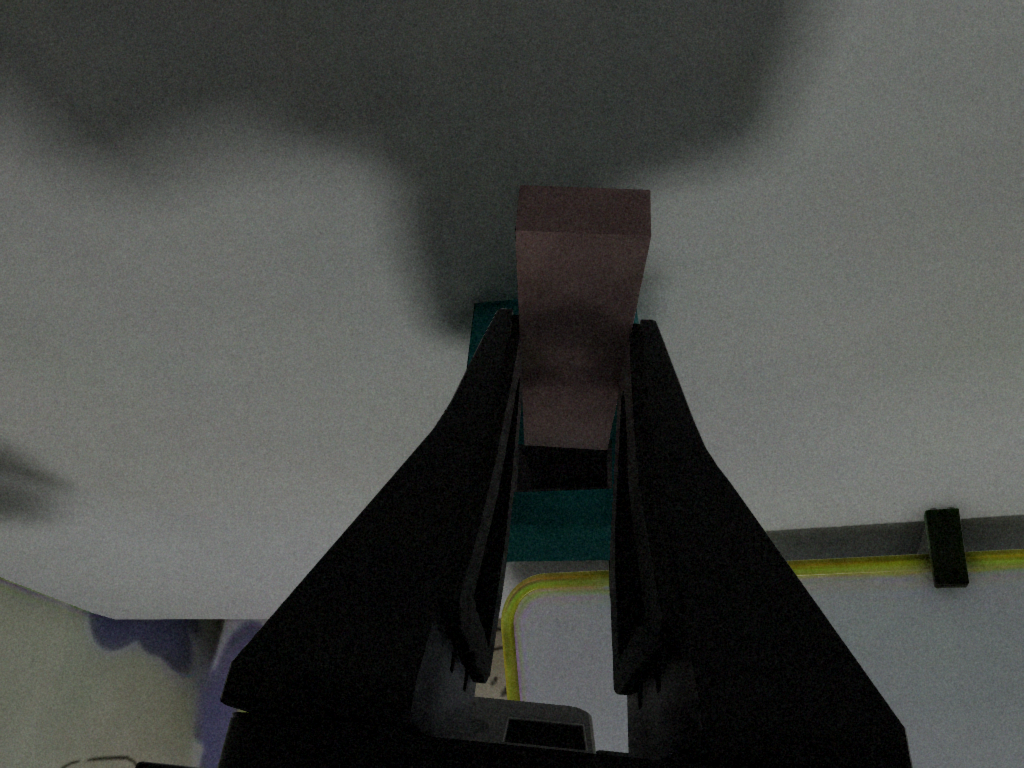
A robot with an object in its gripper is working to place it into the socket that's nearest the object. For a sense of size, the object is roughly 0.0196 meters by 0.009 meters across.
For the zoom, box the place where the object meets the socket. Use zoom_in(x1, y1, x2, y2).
zoom_in(360, 190, 690, 520)
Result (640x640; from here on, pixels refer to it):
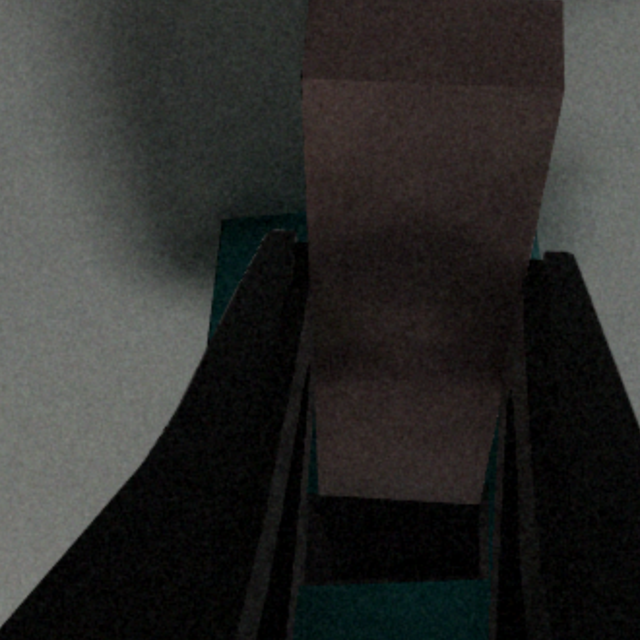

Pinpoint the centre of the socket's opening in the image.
(392, 535)

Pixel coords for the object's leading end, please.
(400, 466)

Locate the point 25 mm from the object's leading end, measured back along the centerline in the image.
(408, 367)

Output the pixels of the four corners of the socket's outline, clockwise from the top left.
(309, 497), (479, 488), (480, 574), (304, 581)

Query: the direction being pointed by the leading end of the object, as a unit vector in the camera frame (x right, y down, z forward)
[0.03, 0.48, 0.87]

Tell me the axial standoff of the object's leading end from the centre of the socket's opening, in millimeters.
14.3

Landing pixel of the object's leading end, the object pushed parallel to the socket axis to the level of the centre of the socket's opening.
(418, 519)

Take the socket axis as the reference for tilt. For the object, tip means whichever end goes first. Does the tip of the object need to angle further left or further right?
Further right

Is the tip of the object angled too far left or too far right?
Too far left

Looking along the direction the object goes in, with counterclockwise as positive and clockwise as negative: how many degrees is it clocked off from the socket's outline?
-1.5°

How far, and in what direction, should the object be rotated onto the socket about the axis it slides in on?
1.5 degrees counterclockwise

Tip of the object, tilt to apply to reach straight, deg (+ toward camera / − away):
7.6°

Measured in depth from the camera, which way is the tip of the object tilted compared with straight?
Away from the camera

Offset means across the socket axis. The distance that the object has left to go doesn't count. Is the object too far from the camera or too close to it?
Too far from the camera, by 0.9 mm.
